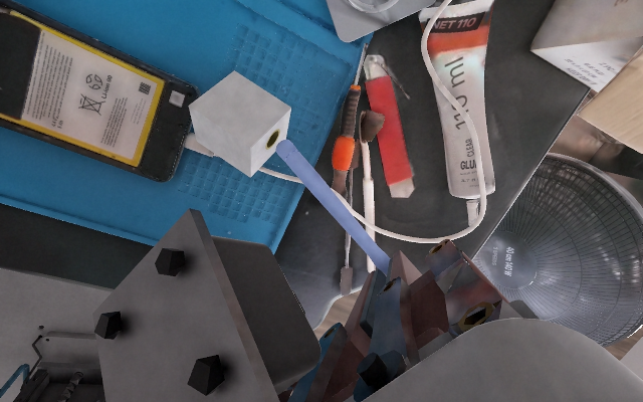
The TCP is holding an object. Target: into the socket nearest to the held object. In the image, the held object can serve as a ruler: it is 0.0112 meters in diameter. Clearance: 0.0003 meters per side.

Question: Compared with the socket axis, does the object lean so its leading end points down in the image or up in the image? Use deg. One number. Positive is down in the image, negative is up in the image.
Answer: -14
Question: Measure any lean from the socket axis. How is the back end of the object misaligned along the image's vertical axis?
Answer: Tilted down
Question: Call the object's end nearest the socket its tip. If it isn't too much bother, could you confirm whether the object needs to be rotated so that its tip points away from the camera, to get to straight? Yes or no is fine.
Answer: No
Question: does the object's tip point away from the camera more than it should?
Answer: yes
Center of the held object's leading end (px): (281, 144)
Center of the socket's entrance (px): (272, 139)
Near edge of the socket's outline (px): (270, 137)
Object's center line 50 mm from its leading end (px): (333, 204)
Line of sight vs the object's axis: 60°
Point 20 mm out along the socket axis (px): (299, 157)
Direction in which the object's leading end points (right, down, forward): [-0.62, -0.73, 0.30]
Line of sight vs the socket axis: 72°
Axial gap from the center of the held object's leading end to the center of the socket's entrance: 6.5 mm
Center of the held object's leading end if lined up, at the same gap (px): (281, 145)
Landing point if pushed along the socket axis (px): (273, 139)
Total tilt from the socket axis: 20°
